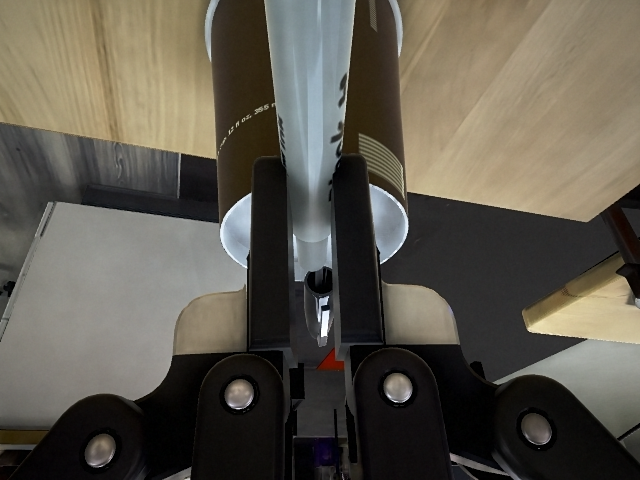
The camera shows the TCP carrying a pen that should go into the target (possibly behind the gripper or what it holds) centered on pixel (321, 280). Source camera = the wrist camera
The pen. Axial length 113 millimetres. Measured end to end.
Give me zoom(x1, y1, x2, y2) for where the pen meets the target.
zoom(240, 180, 410, 350)
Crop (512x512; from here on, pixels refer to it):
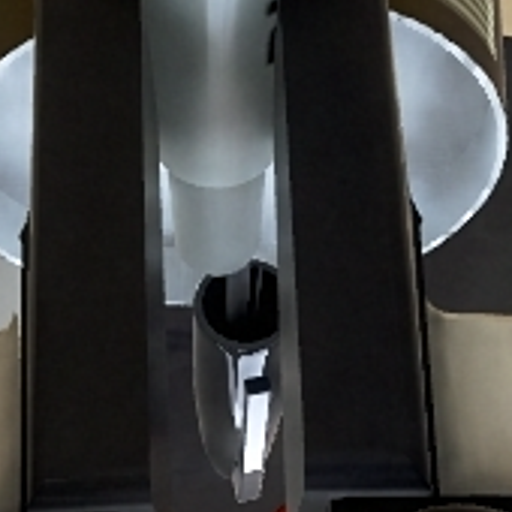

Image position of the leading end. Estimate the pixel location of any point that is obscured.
(217, 235)

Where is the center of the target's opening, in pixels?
(246, 303)

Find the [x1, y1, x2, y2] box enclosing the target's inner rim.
[202, 265, 289, 342]

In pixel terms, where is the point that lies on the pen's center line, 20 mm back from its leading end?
(216, 155)

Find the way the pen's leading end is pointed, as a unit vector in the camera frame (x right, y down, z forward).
[-0.01, 0.39, 0.92]

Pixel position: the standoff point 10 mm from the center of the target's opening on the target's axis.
(248, 260)

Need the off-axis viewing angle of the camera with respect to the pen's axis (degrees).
21

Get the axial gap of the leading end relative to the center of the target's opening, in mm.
19.6

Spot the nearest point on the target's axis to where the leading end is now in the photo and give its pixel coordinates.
(251, 214)

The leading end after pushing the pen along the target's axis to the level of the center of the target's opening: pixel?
(215, 322)

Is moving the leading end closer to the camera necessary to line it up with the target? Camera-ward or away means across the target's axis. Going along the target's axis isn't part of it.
no

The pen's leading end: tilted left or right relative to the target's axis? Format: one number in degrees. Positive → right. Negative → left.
0

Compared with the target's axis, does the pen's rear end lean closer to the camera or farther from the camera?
closer

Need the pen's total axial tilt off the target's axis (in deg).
11
